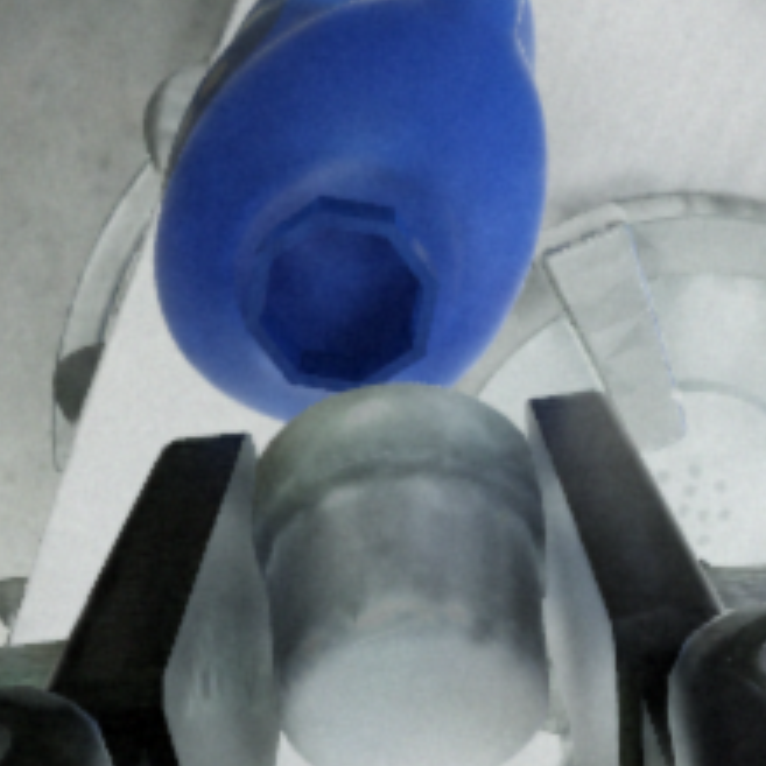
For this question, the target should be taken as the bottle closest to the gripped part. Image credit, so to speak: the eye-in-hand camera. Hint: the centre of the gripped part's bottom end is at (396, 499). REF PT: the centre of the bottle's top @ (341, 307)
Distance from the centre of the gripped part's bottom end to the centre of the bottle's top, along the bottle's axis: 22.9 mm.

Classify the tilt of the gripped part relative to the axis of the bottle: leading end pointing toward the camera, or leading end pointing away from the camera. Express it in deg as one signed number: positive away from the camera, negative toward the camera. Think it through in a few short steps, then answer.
If it were straight, the gripped part would be seen about 29° from end-on
It's seen about 40° from end-on
Its tail end leans 40 - 29 = 11° away from the camera, so its leading end points toward the camera
=> -11

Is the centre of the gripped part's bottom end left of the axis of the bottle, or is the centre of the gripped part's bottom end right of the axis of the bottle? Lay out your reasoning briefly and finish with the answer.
Leading end at (396, 499), bottle at (341, 307)
Gap along the axis ≈ 22.9 mm
Pushed straight on, it lands at (392, 389)
Its miss has a component of 52.9 px right
Scale that way ≈ 10.0 px/mm
Offset = 52.9 / 10.0 = 5.3 mm
=> right

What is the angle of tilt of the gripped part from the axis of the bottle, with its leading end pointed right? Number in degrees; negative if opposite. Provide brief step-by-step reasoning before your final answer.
Leading end at (396, 499)
20 mm back along its center line: (411, 679)
If it were straight, that would be at (401, 641)
The difference has a component of 11.5 px right
At about 14.36 px/mm, that's 11.5 / 14.36 = 0.8 mm
Its tail end leans asin(0.8 / 20) = 2° that way, so its leading end points left
=> -2

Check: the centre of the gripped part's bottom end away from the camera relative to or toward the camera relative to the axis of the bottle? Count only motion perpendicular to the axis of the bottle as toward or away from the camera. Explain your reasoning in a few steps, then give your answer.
Leading end at (396, 499), bottle at (341, 307)
Gap along the axis ≈ 22.9 mm
Pushed straight on, it lands at (392, 389)
Its miss has a component of 81.6 px away from the camera
Scale that way ≈ 9.29 px/mm
Offset = 81.6 / 9.29 = 8.8 mm
=> away
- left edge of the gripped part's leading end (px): (248, 501)
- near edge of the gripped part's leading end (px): (402, 376)
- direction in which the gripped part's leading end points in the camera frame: [-0.04, -0.56, 0.82]
